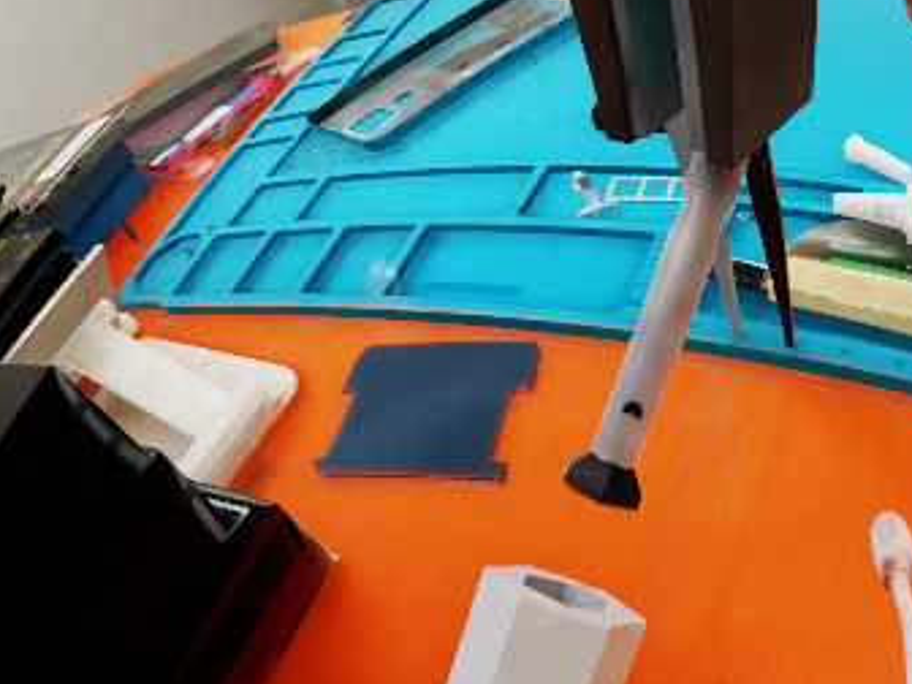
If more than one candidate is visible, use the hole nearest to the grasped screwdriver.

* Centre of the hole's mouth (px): (567, 593)
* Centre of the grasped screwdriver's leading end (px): (598, 495)
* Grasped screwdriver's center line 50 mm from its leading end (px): (700, 221)
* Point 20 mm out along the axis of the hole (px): (603, 486)
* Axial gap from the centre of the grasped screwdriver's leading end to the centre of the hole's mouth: 0.0182 m
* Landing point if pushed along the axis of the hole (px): (565, 592)
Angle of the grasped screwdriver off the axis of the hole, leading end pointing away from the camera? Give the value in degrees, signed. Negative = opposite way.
8
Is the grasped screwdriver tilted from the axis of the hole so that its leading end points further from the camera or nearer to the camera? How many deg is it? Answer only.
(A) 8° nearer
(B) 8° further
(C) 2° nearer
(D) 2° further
B
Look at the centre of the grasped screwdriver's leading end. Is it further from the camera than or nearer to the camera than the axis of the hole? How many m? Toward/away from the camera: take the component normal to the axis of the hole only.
Hard to tell from this view: probably between 0.0010 m nearer and 0.0090 m further. I'd look again from closer, or from another side.
